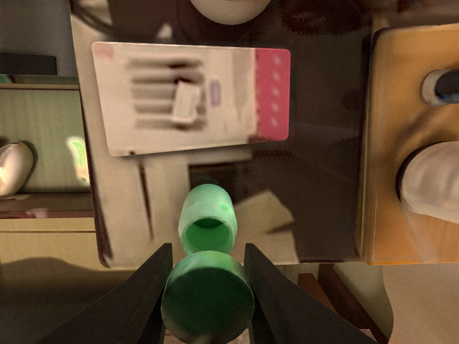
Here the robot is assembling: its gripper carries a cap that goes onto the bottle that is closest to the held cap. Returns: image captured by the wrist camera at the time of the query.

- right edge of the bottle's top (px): x=235, y=240
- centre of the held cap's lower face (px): x=208, y=288
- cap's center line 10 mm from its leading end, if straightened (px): x=208, y=307
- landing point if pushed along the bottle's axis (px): x=208, y=245
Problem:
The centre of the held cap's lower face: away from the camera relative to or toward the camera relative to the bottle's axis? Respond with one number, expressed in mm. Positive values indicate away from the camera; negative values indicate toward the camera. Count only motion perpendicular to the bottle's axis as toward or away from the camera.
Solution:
2
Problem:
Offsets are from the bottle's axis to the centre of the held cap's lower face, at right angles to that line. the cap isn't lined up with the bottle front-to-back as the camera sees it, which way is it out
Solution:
back, away from the camera
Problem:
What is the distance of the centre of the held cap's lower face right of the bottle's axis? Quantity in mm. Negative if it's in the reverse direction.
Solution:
0
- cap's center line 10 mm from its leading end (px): x=208, y=307
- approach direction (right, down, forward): [-0.07, -0.22, 0.97]
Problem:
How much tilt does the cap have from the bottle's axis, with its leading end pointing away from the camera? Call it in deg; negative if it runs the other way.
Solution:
0
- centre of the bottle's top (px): x=207, y=240
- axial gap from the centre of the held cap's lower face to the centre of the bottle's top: 32 mm
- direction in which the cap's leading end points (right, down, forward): [-0.07, -0.22, 0.97]
